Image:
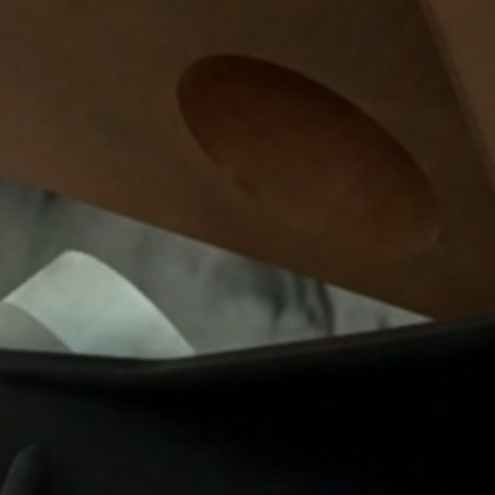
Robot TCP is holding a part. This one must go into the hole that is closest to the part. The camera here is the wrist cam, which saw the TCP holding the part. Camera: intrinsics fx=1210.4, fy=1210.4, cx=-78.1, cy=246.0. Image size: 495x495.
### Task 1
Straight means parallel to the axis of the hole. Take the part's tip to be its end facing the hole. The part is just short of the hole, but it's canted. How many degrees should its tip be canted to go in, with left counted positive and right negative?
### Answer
+13°
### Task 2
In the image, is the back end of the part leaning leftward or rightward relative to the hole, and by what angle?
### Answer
Leftward, 13°
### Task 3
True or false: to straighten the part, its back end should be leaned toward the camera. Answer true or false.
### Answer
false
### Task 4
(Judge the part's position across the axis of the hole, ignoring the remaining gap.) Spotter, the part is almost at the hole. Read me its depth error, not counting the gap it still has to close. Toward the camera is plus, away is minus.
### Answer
-7.1 mm
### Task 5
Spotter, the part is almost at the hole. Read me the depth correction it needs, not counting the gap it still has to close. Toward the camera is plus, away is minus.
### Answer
+7.1 mm
